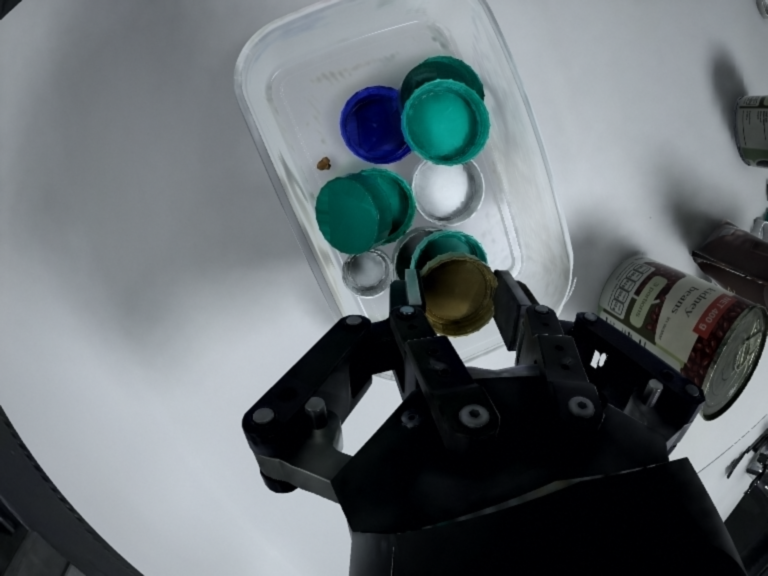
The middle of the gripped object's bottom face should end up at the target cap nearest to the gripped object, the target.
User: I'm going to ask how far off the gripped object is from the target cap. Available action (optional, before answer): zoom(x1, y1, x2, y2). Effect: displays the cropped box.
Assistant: zoom(360, 210, 530, 380)
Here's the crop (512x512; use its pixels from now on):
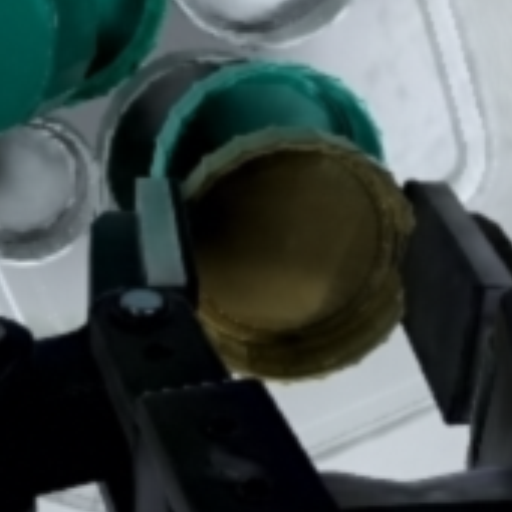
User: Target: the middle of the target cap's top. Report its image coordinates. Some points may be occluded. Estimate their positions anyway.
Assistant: (277, 184)
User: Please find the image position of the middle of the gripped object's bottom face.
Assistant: (283, 240)
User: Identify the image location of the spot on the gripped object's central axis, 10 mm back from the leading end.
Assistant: (294, 265)
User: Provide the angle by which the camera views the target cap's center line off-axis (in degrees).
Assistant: 23
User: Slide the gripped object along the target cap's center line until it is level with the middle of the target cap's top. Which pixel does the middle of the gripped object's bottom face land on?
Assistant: (265, 219)
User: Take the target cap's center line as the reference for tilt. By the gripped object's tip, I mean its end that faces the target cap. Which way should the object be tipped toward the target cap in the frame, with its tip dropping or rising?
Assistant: dropping
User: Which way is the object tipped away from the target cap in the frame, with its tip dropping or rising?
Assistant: rising
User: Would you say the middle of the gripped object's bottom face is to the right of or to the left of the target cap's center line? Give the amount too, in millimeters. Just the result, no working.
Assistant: 1.8 mm left
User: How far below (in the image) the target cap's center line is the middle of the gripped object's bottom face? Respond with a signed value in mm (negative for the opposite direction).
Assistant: 6.1
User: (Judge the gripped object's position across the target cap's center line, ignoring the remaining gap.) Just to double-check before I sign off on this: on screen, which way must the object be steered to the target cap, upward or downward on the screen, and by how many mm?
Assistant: Upward, 6.1 mm
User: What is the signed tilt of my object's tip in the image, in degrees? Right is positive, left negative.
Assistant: 7°
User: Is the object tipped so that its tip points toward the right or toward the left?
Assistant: Its tip points toward the right.
